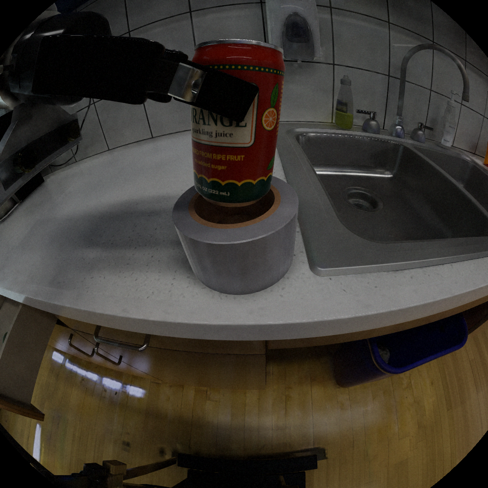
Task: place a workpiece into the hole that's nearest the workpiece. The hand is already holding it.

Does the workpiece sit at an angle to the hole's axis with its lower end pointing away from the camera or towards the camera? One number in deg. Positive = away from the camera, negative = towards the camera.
-1
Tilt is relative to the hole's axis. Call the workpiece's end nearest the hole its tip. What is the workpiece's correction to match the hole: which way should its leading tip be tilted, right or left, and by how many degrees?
Right, 8 degrees
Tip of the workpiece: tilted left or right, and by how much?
Left by 8°
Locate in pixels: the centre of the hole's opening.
(233, 198)
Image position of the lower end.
(232, 190)
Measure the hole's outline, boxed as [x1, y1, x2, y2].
[194, 180, 274, 224]
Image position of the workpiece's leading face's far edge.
(230, 177)
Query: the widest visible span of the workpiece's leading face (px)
64 px
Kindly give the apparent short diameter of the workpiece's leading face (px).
30 px
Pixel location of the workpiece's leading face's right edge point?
(263, 190)
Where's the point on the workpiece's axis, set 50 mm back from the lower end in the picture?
(234, 126)
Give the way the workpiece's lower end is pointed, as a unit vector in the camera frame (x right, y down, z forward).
[-0.05, 0.74, 0.68]
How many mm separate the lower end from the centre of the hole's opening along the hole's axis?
5 mm
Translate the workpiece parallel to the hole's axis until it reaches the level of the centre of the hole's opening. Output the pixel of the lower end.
(233, 196)
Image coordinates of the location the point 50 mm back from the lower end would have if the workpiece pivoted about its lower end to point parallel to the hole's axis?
(223, 127)
